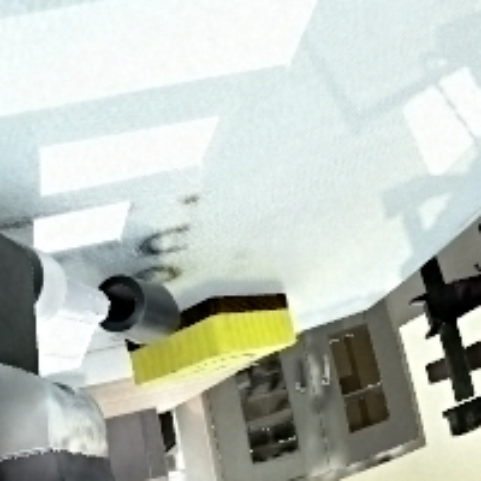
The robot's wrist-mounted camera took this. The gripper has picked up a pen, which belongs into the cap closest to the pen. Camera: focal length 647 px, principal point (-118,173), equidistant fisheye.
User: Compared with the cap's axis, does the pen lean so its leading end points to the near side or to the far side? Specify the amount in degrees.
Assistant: near side, 1 degree
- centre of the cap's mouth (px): (117,303)
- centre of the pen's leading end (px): (93,307)
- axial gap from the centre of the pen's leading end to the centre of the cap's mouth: 12.5 mm
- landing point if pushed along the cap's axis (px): (113,313)
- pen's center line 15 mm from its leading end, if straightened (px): (65,298)
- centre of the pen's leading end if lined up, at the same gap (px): (97,297)
